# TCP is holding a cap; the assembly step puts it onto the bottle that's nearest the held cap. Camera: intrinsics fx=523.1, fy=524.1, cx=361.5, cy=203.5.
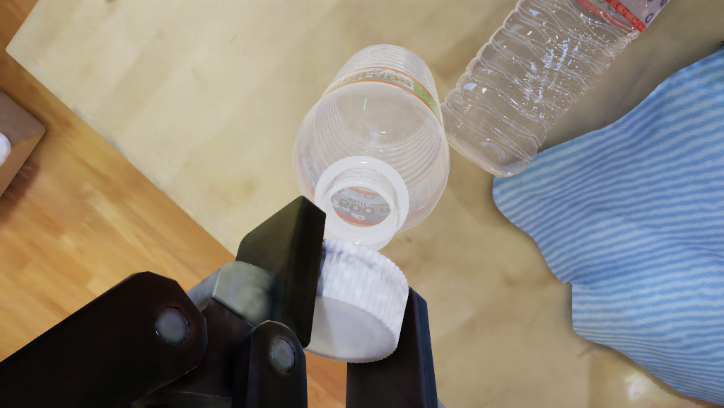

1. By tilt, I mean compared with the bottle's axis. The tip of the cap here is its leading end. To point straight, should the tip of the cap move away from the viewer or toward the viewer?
away

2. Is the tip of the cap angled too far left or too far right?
Too far right

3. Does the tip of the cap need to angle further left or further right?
Further left

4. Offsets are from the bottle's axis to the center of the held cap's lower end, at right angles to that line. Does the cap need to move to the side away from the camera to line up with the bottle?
Yes

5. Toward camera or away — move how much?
3.4 mm away from the camera.

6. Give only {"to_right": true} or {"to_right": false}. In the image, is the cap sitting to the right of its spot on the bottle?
{"to_right": true}

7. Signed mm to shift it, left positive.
0.8 mm
